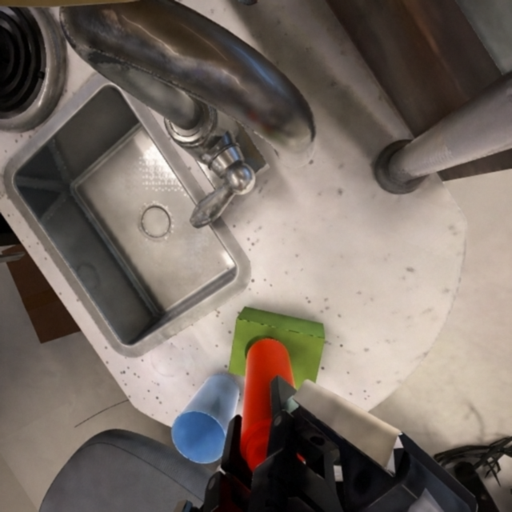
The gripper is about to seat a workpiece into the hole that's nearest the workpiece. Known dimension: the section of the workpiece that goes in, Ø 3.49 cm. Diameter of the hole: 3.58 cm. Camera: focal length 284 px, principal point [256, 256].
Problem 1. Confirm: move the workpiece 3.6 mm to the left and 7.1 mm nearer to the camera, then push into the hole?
No. That move goes the wrong way. Tilt the workpiece's rear end 10° to the left and 4° further from the camera, pivoting on its leading end. Shift the workpiece 3.6 mm to the left and 7.1 mm further from the camera. Then slide it straight in.
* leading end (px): [267, 357]
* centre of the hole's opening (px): [264, 354]
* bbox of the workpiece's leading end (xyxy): [247, 338, 288, 377]
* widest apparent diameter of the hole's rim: 41 px
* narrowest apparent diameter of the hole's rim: 37 px
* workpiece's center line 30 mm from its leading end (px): [269, 378]
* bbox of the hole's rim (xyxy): [244, 335, 284, 373]
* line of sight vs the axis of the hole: 29°
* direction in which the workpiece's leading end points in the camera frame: [0.00, -0.13, 0.99]
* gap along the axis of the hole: 16.6 mm
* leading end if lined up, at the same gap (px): [261, 364]
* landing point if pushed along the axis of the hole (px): [270, 348]
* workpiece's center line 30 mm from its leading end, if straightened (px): [261, 378]
